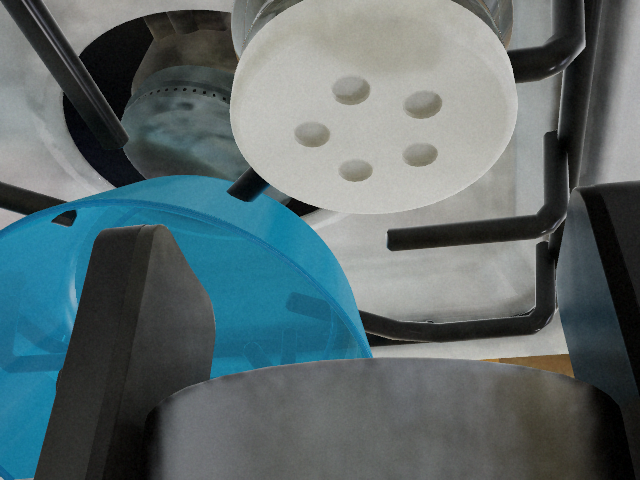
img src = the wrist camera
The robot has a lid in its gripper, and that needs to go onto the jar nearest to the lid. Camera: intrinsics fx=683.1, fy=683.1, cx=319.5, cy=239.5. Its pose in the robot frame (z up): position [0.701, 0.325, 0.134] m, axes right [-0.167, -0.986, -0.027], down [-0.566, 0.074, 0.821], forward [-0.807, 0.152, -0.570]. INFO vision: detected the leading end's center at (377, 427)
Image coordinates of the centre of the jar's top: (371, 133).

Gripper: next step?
Swing the lid's tail end 7° towards the camera, pivoting on its leading end. Shift the lid 4.5 mm away from the camera. Then slide it straight on.
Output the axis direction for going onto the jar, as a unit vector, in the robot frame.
[0.00, 0.00, -1.00]
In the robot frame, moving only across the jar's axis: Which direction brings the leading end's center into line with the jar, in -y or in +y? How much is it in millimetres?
+y, 0.3 mm
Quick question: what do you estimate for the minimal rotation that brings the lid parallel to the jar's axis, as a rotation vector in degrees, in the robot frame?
[-1, 7, 0]
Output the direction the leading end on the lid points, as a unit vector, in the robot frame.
[0.12, 0.01, -0.99]
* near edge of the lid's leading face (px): (376, 353)
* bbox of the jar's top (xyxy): [230, 13, 518, 217]
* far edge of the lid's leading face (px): (378, 467)
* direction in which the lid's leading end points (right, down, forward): [0.00, -0.88, 0.47]
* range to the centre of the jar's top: 9.5 cm
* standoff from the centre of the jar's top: 42.9 mm
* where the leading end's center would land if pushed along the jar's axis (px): (370, 109)
